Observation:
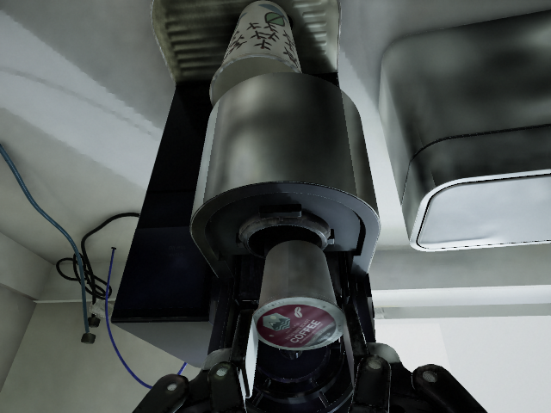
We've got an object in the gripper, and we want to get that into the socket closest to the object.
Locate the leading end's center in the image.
[295, 260]
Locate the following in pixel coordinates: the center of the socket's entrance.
[284, 244]
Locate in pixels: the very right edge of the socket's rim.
[321, 243]
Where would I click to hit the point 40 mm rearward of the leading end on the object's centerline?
[298, 318]
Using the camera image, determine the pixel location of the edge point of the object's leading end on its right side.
[325, 260]
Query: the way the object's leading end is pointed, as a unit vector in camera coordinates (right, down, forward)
[0.01, -0.63, 0.78]
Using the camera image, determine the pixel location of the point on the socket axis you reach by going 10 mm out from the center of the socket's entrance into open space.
[284, 258]
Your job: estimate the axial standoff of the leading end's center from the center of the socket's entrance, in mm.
9.7 mm
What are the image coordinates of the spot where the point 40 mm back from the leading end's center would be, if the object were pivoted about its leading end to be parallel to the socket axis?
[297, 327]
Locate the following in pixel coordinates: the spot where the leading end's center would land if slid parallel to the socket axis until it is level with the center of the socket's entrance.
[295, 246]
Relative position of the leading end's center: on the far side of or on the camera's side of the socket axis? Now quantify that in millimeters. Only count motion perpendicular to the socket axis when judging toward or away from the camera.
far side, 3.5 mm
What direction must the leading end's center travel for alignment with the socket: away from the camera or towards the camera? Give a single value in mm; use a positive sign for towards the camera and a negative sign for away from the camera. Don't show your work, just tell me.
3.5
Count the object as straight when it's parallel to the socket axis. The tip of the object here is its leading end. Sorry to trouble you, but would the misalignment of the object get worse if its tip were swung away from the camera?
Yes
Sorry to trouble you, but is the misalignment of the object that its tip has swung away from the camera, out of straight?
Yes
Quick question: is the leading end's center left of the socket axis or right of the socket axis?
right
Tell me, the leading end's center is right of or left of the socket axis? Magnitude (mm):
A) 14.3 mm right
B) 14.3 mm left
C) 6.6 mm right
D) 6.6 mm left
C
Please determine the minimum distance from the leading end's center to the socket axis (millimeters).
7.5 mm
